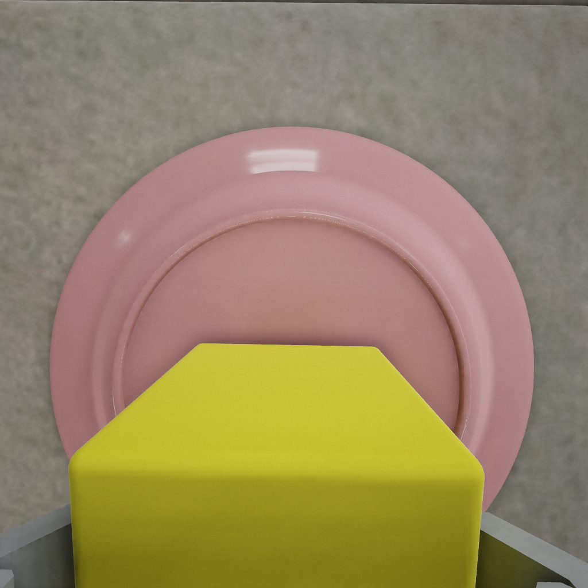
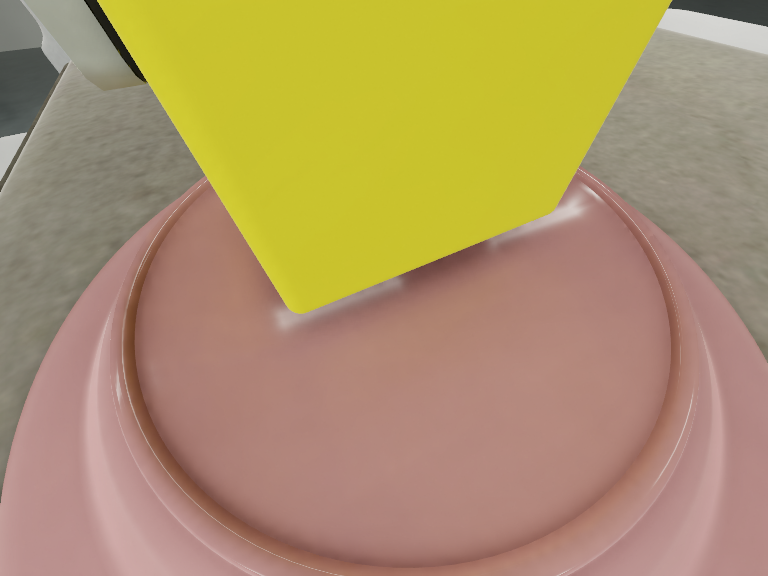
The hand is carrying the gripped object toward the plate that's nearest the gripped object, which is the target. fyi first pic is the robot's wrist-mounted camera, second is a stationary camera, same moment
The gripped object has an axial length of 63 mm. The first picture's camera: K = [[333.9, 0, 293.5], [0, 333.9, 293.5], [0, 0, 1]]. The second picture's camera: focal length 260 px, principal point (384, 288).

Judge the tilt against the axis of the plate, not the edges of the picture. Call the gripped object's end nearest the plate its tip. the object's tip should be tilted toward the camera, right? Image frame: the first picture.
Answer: no

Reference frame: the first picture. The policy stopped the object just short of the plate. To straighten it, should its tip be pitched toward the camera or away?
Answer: Its tip should be pitched away from the camera.

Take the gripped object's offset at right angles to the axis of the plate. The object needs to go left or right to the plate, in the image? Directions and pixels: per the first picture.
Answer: Right

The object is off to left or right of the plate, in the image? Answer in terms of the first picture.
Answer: Left

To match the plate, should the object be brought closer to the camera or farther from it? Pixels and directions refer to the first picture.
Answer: Closer
